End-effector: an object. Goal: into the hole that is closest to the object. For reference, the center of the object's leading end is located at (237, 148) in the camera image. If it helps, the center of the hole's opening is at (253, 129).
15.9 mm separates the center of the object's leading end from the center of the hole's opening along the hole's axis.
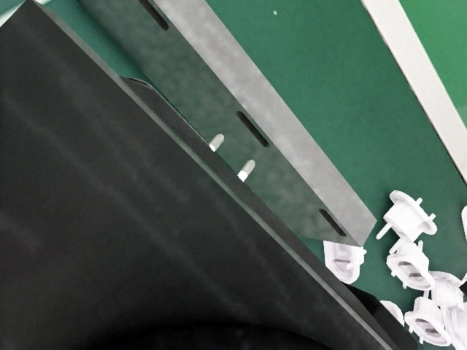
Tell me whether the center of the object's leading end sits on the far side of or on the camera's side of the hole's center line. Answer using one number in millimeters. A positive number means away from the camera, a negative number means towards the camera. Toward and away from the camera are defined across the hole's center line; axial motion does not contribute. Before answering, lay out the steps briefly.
Leading end at (237, 148), hole at (253, 129)
Gap along the axis ≈ 15.9 mm
Pushed straight in, it lands at (258, 124)
Its miss has a component of 7.5 px towards the camera
Scale that way ≈ 1.08 px/mm
Offset = 7.5 / 1.08 = 6.9 mm
Answer: -6.9
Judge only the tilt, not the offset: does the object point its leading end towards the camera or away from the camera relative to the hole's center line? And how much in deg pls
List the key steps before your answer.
If it were straight, the object would be seen about 65° from end-on
It's seen about 63° from end-on
Its tail end leans 65 - 63 = 2° towards the camera, so its leading end points away from the camera
Answer: 2 degrees away
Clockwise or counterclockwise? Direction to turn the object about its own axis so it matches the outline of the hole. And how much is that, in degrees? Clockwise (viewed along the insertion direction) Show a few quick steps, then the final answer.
Across its leading end, its midline runs from (218, 133) to (256, 163)
Matched to the hole, that would run from (221, 131) to (252, 165)
So it's rolled about 16° counterclockwise
Answer: 16 degrees clockwise
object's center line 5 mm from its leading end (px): (231, 156)
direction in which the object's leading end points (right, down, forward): [0.55, -0.73, 0.40]
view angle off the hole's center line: 61 degrees
